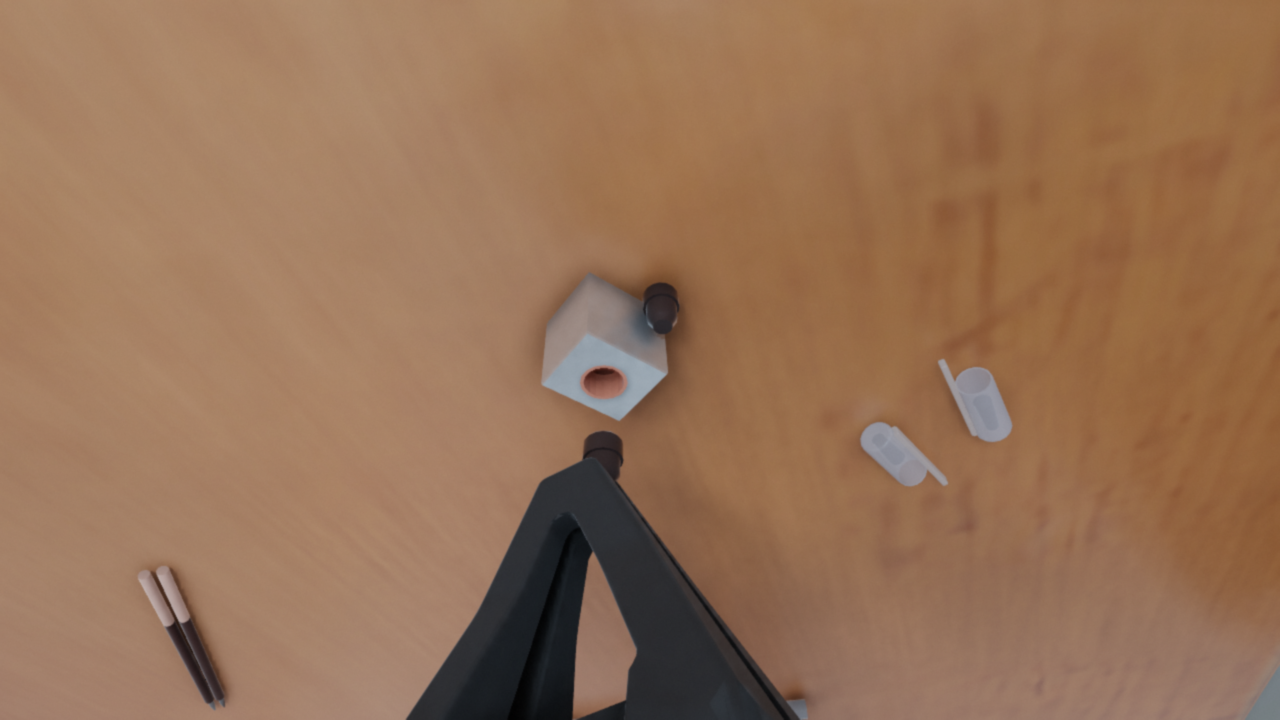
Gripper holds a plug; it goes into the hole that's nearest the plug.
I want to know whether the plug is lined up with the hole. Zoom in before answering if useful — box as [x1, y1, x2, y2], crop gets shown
[540, 330, 700, 490]
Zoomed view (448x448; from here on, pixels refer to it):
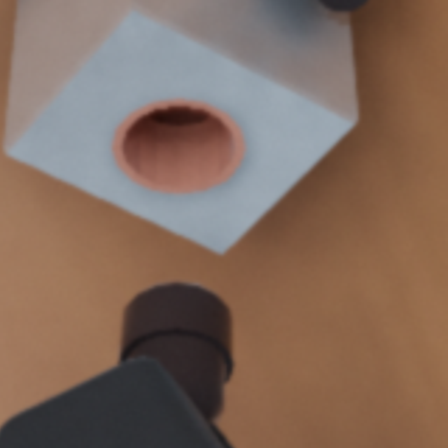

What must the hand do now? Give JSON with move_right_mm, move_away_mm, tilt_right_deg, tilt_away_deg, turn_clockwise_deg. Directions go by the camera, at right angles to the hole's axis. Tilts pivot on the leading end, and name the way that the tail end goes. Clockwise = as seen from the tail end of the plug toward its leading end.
{"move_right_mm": 0.0, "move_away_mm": -2.6, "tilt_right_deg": 1, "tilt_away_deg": -1, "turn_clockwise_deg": 0}
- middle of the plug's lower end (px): (177, 311)
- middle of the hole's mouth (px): (178, 147)
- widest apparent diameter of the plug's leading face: 111 px
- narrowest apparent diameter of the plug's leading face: 72 px
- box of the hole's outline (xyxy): [123, 107, 234, 186]
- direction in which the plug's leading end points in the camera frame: [-0.02, -0.69, 0.73]
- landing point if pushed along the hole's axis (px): (178, 168)
